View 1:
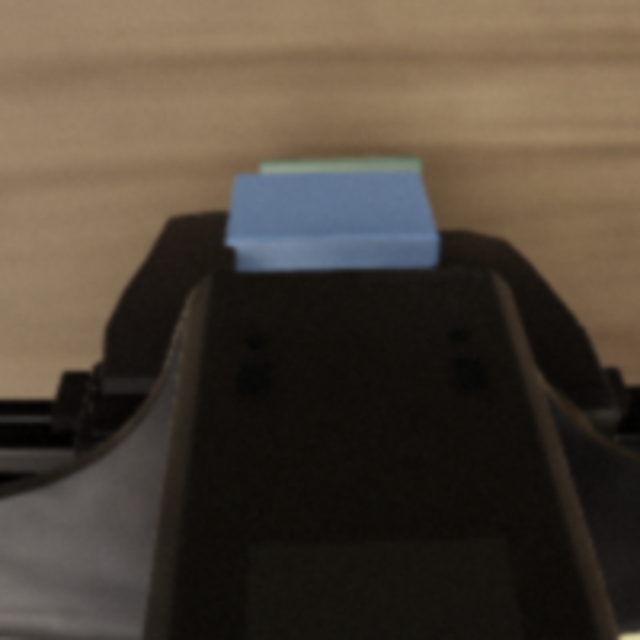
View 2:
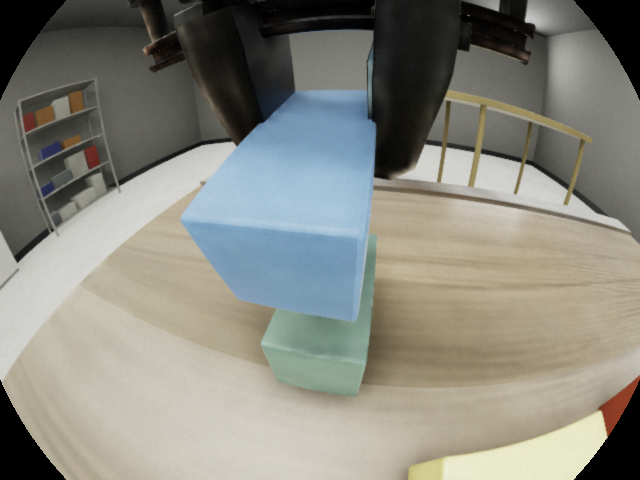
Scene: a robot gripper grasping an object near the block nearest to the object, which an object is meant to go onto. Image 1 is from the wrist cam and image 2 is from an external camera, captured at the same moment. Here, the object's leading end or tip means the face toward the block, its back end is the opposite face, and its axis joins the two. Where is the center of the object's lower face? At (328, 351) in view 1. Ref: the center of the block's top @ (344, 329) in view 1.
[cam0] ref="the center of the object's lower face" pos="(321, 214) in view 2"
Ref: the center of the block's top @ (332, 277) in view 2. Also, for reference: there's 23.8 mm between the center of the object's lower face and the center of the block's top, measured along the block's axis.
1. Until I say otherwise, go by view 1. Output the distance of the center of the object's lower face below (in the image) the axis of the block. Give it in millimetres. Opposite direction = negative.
0
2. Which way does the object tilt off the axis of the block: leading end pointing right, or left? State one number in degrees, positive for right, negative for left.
-1
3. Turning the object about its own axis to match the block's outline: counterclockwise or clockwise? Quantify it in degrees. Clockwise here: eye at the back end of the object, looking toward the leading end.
Counterclockwise, 1°
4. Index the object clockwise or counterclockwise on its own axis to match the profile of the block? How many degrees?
Counterclockwise, 1°
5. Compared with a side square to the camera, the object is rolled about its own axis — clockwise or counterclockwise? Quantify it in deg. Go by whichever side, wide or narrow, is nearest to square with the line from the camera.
Clockwise, 3°
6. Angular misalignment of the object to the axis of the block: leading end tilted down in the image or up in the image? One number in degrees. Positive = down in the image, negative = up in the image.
-17
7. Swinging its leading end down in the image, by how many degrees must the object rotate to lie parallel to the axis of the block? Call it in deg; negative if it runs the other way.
17
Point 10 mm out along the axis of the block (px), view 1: (345, 338)
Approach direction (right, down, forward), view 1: [0.02, -0.12, 0.99]
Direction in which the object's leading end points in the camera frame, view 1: [0.01, -0.40, 0.92]
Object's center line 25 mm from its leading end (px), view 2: (312, 136)
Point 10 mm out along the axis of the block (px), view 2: (332, 254)
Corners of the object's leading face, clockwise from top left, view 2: (302, 158), (375, 162), (356, 323), (237, 300)
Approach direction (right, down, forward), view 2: [0.03, 0.83, 0.56]
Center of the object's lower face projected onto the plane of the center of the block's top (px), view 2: (323, 275)
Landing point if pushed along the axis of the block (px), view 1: (326, 328)
